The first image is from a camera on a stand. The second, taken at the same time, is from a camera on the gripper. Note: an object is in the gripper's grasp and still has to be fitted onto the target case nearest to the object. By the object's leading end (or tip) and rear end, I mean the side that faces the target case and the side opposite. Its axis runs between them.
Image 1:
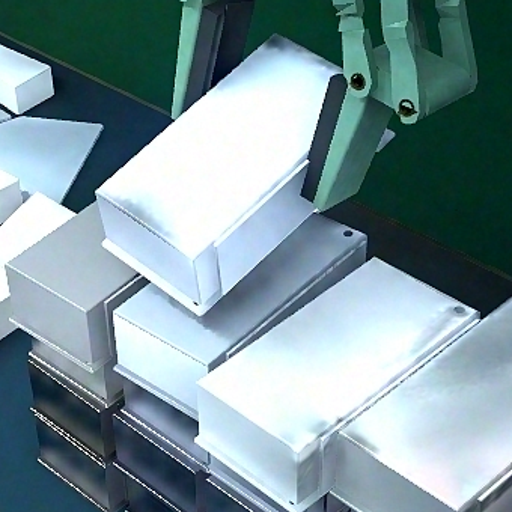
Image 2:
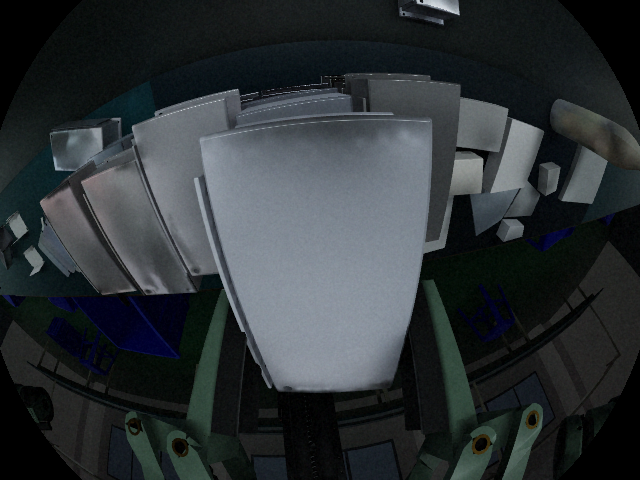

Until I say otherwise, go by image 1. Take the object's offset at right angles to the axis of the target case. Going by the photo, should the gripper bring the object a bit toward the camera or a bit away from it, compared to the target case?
A bit toward the camera, 7 mm.

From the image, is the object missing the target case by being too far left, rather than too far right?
No

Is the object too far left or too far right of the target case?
right

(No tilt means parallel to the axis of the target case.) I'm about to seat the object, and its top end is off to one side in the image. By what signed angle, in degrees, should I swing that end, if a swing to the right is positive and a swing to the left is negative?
3°

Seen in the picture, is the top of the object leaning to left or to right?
left

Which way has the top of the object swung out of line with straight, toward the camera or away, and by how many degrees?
Toward the camera, 15°

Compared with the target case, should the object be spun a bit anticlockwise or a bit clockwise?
anticlockwise

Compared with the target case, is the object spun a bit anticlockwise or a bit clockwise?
clockwise
